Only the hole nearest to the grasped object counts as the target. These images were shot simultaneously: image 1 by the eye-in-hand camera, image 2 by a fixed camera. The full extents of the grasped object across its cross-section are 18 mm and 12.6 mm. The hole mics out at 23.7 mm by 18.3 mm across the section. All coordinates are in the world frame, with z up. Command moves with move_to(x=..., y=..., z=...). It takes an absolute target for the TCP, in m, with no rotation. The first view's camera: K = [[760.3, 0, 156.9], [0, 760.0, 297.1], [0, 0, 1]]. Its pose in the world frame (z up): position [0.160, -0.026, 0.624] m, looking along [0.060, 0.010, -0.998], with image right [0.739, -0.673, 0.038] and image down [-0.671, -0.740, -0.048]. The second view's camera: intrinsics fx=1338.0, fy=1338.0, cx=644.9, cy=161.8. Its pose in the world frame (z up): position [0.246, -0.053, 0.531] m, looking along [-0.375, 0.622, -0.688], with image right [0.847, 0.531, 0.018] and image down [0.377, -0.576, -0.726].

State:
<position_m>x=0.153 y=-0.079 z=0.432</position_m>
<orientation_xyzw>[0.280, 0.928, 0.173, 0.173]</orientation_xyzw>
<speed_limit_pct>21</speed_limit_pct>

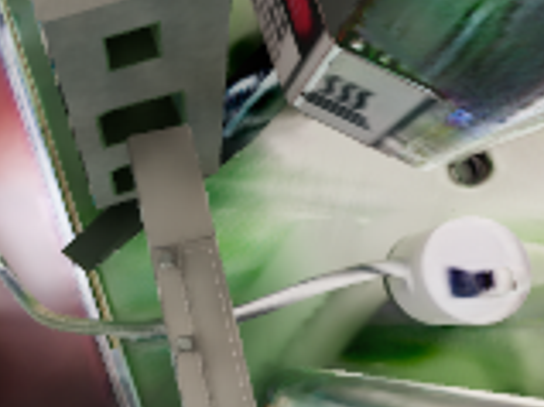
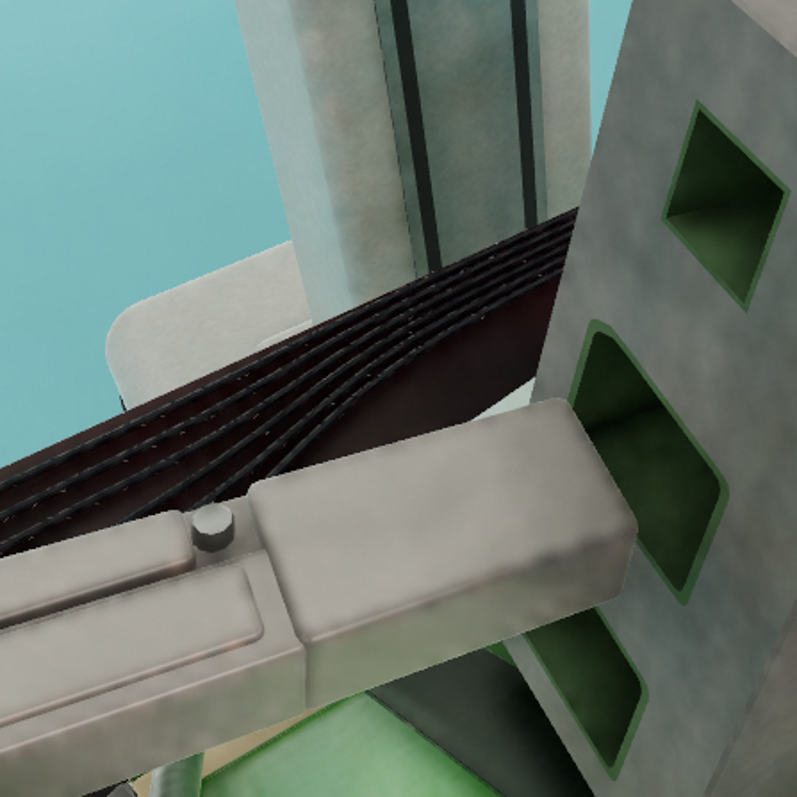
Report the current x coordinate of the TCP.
0.153 m
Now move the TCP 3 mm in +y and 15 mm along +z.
move_to(x=0.153, y=-0.076, z=0.447)
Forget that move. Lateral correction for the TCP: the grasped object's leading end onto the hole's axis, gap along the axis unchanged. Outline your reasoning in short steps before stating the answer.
Now at x=0.153 y=-0.079 z=0.432
Move by x=-0.002 y=0.001 z=0.000
x: 0.153 - 0.002 = 0.151
y: -0.079 + 0.001 = -0.078
z: 0.432 + 0.000 = 0.432
Answer: move_to(x=0.151, y=-0.078, z=0.432)
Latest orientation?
[0.280, 0.928, 0.173, 0.173]
